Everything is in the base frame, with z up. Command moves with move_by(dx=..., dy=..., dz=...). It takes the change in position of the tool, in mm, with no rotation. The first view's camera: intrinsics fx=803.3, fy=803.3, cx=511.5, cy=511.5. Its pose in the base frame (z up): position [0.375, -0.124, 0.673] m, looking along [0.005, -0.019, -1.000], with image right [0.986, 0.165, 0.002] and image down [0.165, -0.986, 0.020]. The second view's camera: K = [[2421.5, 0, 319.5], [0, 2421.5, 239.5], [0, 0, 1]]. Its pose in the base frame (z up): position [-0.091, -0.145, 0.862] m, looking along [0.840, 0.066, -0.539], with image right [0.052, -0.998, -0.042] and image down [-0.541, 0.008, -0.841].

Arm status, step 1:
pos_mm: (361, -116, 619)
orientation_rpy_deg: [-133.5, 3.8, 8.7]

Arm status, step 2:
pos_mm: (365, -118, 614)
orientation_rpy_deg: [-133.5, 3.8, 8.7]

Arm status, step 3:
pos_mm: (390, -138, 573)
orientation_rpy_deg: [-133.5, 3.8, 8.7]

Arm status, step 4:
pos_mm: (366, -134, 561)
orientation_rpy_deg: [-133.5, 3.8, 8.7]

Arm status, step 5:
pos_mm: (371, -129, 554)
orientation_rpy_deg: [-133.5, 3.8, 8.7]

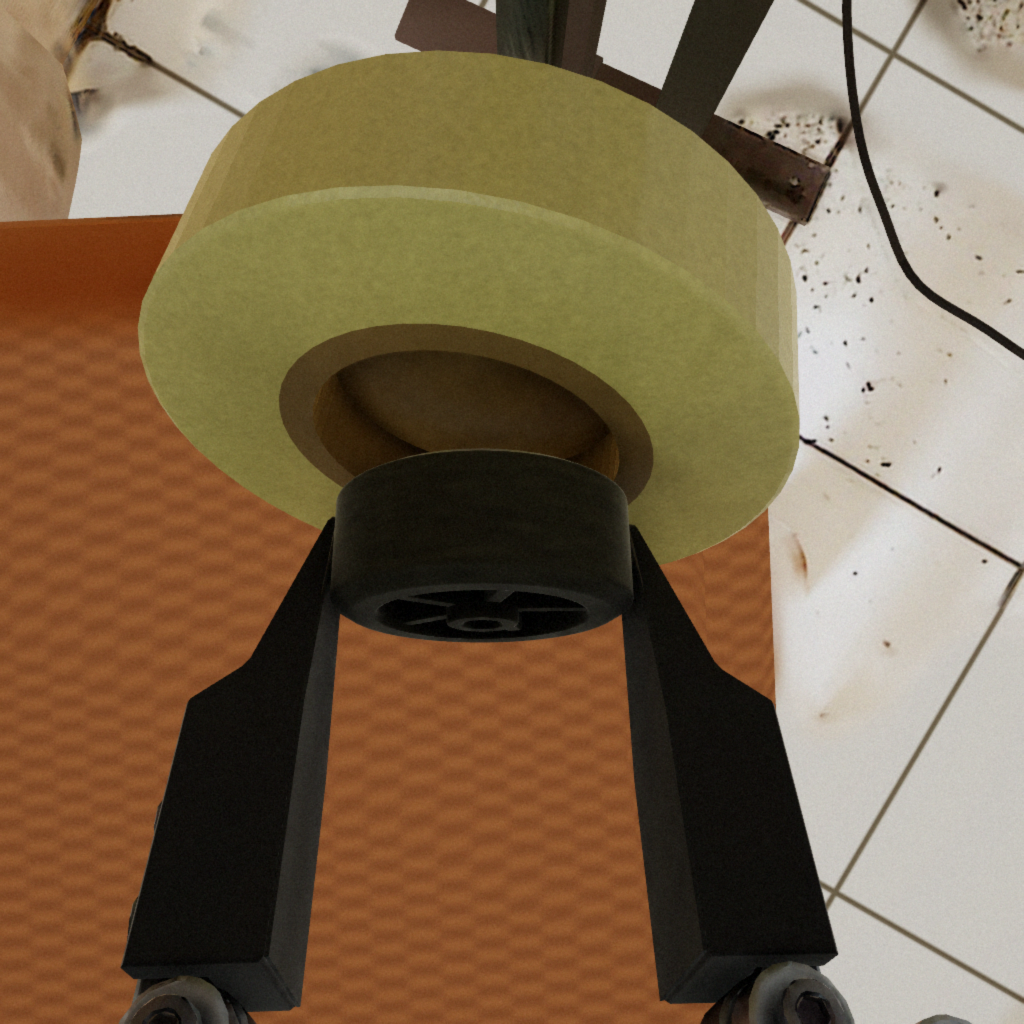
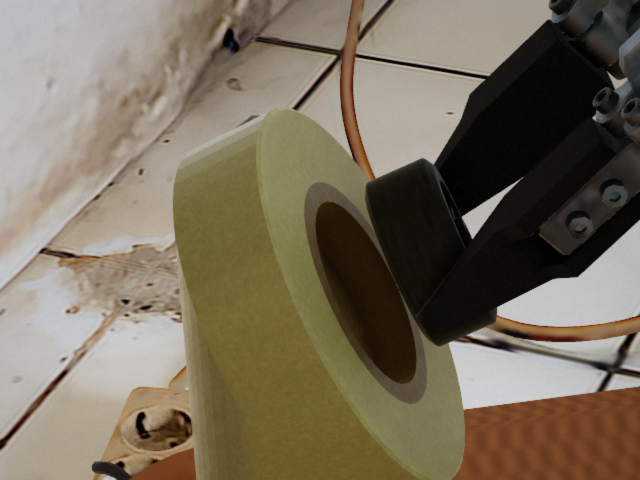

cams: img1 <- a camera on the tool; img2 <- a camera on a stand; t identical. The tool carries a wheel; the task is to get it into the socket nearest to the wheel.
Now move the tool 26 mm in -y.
move_by(dx=0, dy=-26, dz=0)

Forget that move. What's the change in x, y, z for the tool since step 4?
(5, 5, -7)
